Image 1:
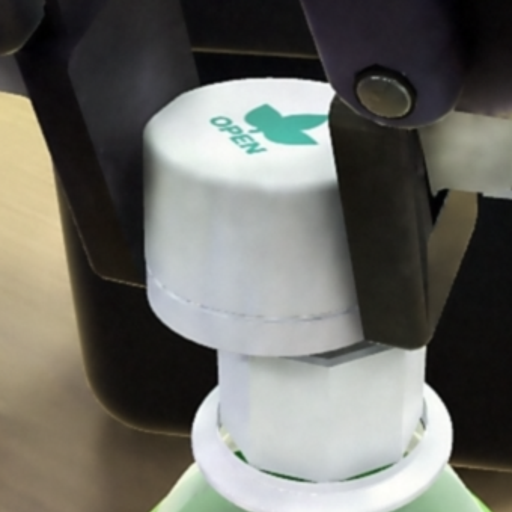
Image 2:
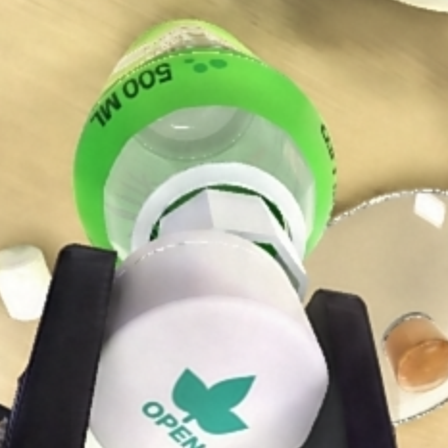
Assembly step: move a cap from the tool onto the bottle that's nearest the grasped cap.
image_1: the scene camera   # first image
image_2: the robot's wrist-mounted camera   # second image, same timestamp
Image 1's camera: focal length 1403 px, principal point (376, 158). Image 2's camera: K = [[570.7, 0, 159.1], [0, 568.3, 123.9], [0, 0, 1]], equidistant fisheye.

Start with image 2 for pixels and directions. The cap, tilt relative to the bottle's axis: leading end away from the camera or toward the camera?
Away
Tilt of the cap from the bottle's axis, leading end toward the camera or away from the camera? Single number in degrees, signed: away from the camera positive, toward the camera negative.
3
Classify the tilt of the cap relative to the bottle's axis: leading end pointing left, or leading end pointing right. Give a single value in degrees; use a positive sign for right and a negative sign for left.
-1
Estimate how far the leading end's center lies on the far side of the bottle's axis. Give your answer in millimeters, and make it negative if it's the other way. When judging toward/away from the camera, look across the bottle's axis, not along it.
1
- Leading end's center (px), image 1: (276, 288)
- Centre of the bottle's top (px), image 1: (323, 303)
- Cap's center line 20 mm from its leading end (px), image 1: (278, 130)
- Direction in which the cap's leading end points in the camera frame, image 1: [-0.04, 0.91, 0.42]
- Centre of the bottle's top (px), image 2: (230, 299)
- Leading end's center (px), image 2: (197, 321)
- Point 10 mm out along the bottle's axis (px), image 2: (237, 335)
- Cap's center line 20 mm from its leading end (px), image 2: (207, 402)
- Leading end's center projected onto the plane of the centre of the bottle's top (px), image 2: (196, 311)
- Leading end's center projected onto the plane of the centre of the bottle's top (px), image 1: (276, 309)
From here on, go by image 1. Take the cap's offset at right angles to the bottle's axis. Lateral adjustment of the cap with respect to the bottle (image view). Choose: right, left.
Right
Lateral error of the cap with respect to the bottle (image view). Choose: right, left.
Left
